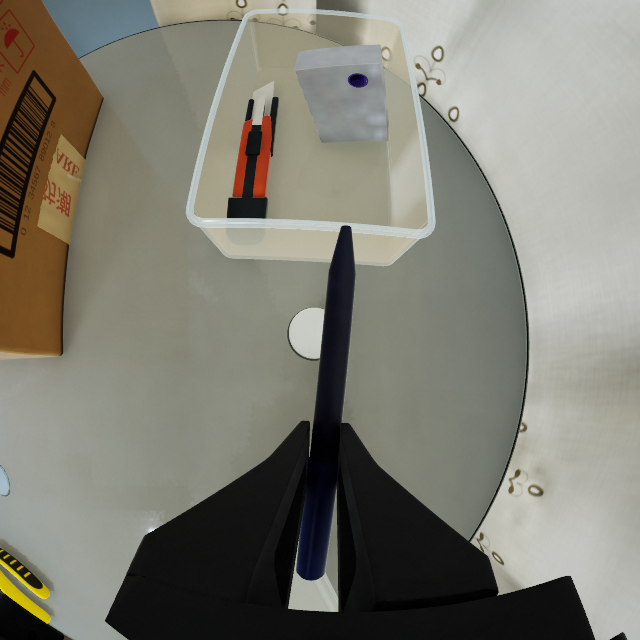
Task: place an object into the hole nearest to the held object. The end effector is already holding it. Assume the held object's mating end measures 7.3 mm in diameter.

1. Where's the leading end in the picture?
(346, 225)

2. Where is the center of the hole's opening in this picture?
(357, 80)

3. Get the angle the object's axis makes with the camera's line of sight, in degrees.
66

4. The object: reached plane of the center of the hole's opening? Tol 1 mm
No

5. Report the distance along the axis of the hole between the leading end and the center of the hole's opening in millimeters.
87.4 mm

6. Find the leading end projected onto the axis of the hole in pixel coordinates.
(346, 229)

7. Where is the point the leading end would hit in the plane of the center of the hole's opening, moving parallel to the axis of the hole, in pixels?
(358, 74)

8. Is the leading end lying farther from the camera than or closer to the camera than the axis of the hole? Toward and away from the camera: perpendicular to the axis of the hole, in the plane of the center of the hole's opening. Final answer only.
Closer

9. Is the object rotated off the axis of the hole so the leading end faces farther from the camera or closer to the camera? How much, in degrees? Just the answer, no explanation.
1 deg closer

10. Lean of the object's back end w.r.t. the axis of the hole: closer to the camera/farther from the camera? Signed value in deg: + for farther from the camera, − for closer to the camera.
1

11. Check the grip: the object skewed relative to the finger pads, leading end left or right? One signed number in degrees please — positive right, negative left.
3

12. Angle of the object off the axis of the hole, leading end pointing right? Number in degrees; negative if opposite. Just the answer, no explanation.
0
